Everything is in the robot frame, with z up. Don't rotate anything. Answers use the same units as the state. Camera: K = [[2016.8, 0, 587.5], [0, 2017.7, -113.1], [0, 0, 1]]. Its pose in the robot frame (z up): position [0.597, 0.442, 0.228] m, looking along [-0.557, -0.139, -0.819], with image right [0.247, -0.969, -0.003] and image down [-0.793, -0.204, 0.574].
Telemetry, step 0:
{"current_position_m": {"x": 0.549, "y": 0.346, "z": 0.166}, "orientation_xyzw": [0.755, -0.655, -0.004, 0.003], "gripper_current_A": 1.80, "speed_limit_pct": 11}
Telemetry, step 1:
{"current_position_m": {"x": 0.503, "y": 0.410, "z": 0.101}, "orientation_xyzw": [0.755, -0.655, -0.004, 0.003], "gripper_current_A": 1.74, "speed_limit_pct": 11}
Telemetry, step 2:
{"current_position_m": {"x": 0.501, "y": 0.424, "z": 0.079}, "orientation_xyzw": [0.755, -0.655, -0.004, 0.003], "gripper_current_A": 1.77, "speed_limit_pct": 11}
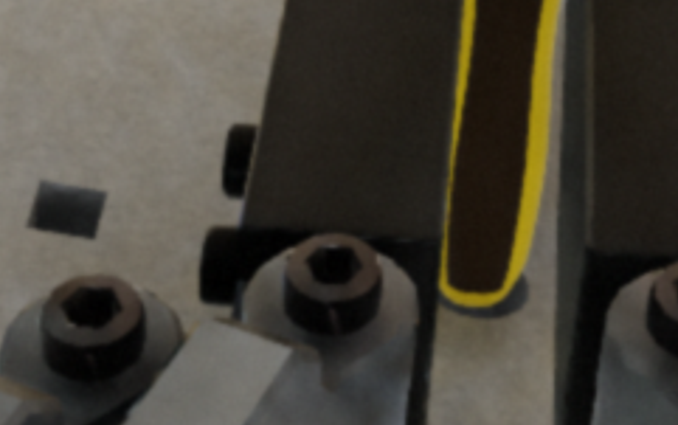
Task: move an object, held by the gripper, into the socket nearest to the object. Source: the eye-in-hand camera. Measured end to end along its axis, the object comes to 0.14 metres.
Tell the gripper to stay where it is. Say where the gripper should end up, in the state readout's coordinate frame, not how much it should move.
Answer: {"x": 0.501, "y": 0.424, "z": 0.079}

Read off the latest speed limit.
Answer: 11%

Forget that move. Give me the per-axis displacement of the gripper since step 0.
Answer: {"x": -0.048, "y": 0.078, "z": -0.087}
